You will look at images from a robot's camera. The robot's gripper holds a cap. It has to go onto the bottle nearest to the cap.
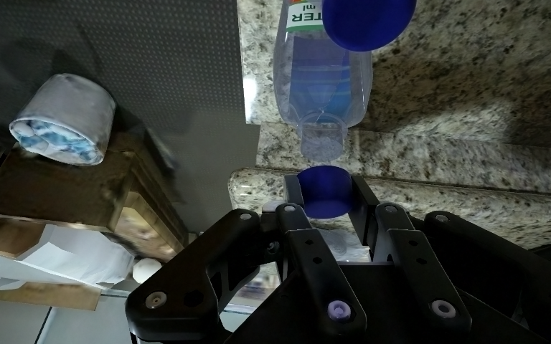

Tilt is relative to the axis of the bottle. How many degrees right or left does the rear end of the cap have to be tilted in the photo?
5° left.
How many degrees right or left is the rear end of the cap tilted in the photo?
5° right.
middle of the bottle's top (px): (321, 150)
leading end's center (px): (322, 179)
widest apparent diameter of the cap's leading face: 56 px
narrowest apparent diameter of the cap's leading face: 27 px
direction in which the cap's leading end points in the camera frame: [0.00, -0.85, 0.52]
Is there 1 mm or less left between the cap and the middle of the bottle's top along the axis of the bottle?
no
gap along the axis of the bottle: 21.3 mm
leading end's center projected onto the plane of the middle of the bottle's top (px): (322, 148)
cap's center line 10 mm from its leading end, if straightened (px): (322, 195)
